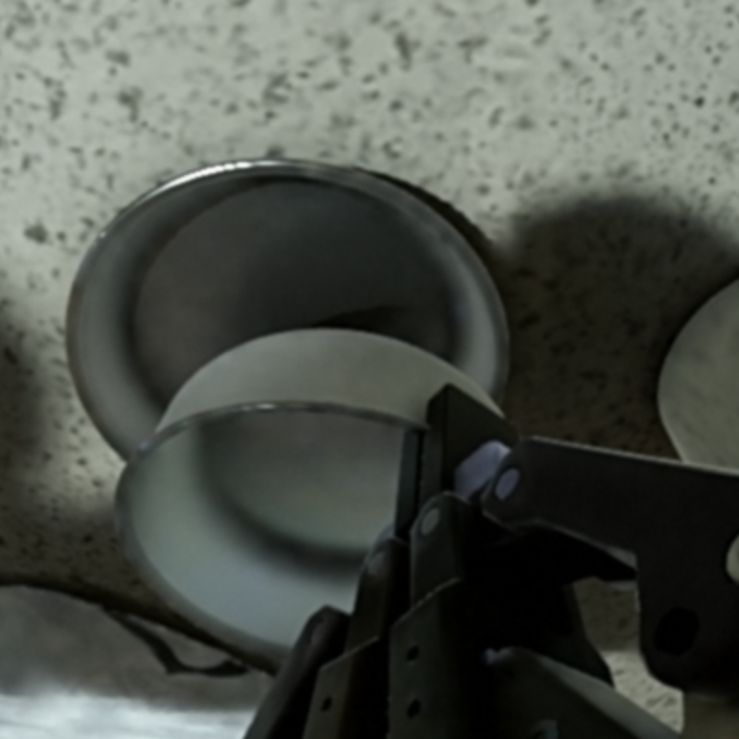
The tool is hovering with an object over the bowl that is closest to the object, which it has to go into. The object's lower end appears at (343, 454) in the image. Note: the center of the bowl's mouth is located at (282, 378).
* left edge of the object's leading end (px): (193, 433)
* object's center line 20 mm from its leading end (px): (335, 505)
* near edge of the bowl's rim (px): (289, 172)
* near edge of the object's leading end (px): (352, 329)
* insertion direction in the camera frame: [-0.10, -0.43, 0.90]
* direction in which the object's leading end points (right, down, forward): [0.02, -0.45, 0.89]
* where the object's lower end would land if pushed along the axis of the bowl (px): (343, 428)
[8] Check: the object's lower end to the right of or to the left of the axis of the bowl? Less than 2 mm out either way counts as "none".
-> right
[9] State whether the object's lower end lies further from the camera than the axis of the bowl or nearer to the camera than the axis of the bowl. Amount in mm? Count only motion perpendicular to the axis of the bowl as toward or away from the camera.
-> 18.1 mm further
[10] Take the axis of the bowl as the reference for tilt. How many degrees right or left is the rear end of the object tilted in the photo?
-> 7° left.
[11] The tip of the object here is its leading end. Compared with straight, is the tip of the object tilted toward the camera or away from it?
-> The tip is tilted 2° toward the camera.
